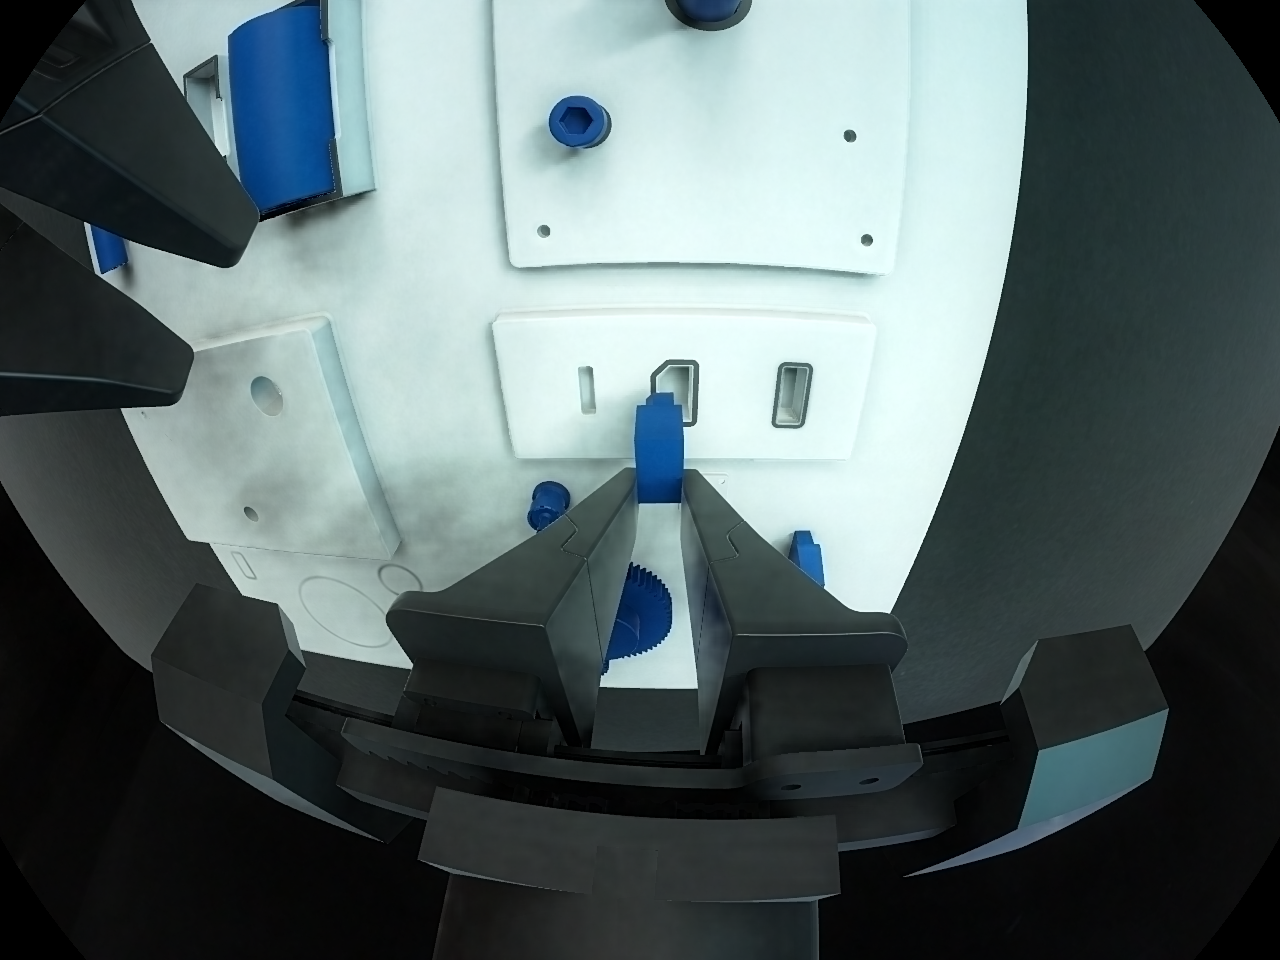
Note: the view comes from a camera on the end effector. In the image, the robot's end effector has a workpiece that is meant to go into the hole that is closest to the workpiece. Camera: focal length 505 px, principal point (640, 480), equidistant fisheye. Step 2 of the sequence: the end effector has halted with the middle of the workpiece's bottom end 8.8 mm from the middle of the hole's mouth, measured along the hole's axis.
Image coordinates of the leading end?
(660, 416)

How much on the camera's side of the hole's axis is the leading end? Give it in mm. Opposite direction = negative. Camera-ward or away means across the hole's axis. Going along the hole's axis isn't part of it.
-3

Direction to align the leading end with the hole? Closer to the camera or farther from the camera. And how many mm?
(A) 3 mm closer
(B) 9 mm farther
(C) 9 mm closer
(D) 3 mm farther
A

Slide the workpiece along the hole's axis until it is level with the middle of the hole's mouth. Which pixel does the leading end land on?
(660, 403)

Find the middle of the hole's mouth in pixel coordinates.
(674, 394)

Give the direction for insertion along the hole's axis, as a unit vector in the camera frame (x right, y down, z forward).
[0.04, -0.59, 0.81]

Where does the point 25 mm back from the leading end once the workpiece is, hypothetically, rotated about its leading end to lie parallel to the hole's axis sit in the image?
(659, 464)

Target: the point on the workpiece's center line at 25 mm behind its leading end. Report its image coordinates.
(659, 470)

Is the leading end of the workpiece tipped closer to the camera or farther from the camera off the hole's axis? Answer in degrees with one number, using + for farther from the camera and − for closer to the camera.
-4
